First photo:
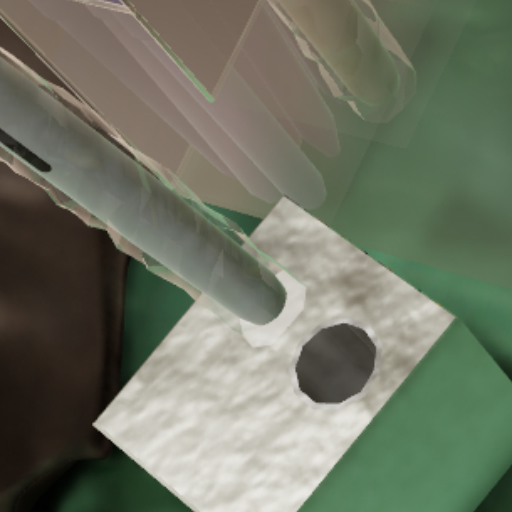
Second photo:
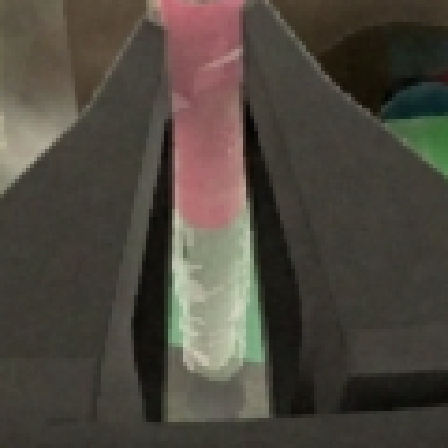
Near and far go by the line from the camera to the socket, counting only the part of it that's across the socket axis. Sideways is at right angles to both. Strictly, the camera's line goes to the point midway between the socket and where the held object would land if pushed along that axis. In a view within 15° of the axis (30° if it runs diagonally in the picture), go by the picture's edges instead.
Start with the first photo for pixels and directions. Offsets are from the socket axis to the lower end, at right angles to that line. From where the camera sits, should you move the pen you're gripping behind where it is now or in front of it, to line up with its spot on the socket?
In front
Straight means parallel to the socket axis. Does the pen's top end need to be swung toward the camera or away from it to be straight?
The top end needs to be swung toward the camera.
